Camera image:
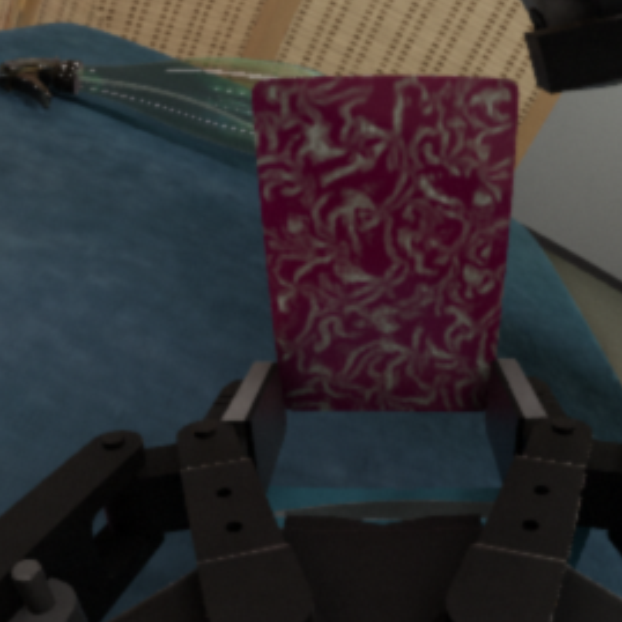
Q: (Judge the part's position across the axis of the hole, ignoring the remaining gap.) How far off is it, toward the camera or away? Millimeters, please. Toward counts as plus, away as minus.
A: -29.9 mm
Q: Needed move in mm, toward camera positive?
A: 29.9 mm
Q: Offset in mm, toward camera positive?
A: -29.9 mm
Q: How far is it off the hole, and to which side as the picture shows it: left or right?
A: 7.4 mm to the left
